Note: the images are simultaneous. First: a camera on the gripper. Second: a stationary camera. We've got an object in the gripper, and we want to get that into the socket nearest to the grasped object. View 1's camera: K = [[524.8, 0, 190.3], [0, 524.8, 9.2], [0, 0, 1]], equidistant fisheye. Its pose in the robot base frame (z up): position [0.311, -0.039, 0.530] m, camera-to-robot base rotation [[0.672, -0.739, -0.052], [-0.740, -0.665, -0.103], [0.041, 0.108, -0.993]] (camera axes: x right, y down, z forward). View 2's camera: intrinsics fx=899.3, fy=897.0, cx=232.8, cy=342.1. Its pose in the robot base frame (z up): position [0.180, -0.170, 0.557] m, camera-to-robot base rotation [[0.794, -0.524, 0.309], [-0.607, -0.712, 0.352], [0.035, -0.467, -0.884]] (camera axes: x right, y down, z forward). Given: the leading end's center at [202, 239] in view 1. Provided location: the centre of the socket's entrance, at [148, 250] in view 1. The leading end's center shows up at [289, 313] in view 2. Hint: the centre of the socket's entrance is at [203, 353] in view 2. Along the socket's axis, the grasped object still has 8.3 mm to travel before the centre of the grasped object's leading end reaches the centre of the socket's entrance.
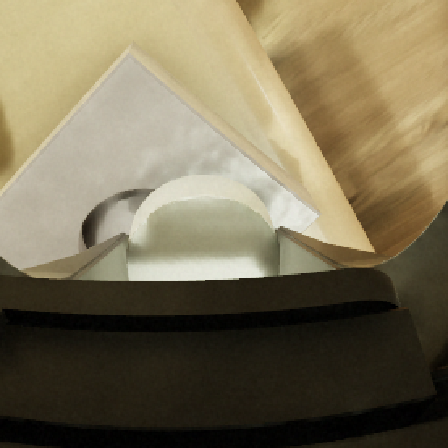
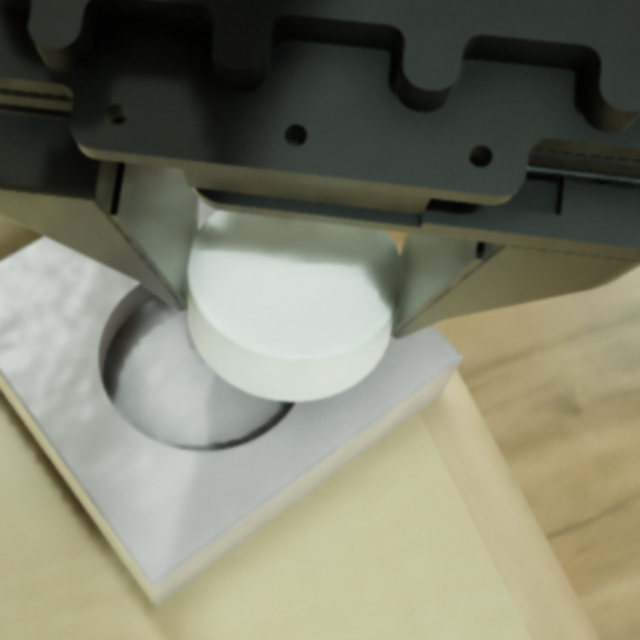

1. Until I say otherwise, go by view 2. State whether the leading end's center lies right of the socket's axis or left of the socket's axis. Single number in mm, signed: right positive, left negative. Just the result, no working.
18.0
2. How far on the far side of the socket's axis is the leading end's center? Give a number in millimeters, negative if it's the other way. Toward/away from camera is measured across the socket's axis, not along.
7.5
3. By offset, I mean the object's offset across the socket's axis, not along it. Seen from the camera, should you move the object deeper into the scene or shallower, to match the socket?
Shallower
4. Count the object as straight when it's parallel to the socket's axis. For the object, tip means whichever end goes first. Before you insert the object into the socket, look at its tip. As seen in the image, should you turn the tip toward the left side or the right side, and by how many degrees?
The left side, 2 degrees
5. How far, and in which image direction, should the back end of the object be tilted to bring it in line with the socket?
2° to the right
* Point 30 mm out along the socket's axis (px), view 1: [144, 305]
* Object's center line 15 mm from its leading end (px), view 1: [203, 262]
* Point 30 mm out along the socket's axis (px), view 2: [204, 282]
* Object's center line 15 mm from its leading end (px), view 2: [294, 272]
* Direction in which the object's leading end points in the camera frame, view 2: [-0.01, 0.54, 0.84]
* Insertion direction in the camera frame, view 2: [-0.04, 0.47, 0.88]
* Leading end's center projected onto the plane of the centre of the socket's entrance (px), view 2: [286, 331]
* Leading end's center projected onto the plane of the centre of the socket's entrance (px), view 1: [200, 226]
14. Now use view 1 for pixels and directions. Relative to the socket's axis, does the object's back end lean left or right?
Left
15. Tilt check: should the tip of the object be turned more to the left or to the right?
left
